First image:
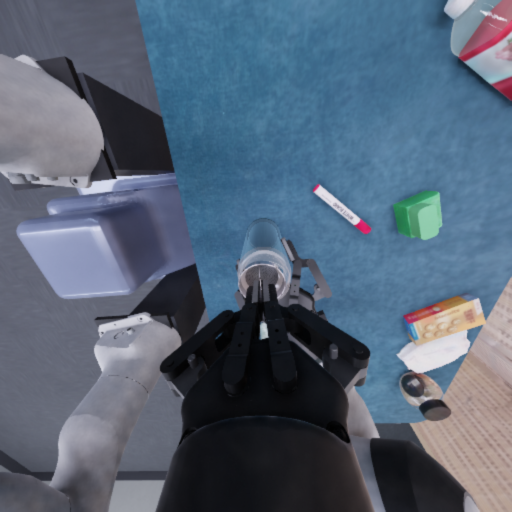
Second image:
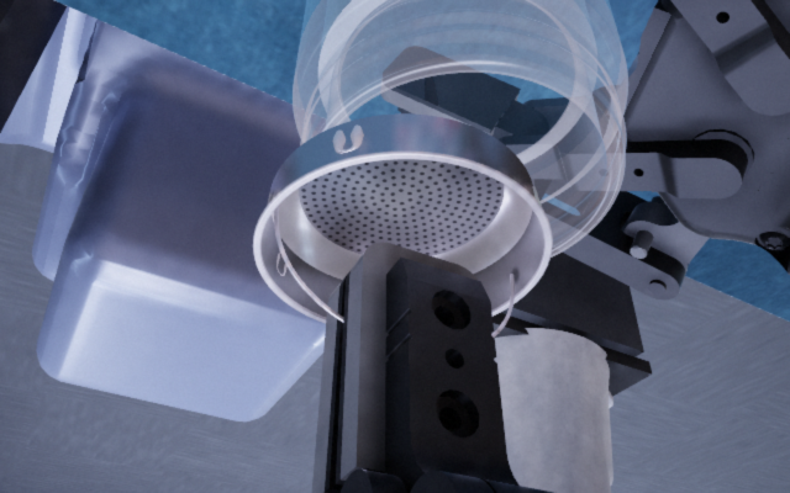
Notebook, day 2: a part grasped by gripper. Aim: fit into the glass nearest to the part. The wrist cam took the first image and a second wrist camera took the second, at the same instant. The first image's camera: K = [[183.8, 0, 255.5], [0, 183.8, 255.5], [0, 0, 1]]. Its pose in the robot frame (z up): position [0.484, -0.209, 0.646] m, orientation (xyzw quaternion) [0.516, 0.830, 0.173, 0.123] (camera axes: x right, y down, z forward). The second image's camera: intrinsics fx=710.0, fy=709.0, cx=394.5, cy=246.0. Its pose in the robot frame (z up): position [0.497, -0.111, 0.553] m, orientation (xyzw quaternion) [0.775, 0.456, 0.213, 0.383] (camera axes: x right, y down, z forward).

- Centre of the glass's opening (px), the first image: [264, 283]
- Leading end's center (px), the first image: [261, 277]
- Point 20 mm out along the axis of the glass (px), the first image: [264, 293]
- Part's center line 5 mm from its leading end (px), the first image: [261, 279]
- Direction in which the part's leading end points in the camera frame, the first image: [0.01, -0.44, 0.90]
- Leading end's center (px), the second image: [401, 196]
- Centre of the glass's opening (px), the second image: [461, 189]
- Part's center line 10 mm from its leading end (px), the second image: [402, 238]
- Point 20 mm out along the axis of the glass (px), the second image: [466, 273]
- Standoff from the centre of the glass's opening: 6 mm
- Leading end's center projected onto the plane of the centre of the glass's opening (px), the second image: [401, 174]
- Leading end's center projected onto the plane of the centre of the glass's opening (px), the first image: [261, 274]

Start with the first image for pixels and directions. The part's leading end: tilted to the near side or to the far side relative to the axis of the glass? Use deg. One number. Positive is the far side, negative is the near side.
-1

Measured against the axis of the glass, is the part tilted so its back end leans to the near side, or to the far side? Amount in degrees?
Far side, 1 deg

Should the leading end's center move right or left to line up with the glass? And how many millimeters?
Right, 3 mm

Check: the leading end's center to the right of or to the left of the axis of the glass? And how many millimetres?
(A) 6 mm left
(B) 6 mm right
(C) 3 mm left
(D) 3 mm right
C

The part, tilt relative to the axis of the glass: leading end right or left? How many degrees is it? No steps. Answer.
Left, 1 deg

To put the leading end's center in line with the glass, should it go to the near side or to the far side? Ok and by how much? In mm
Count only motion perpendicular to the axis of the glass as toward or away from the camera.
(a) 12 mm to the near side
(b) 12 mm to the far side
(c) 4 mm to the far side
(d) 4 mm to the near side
b
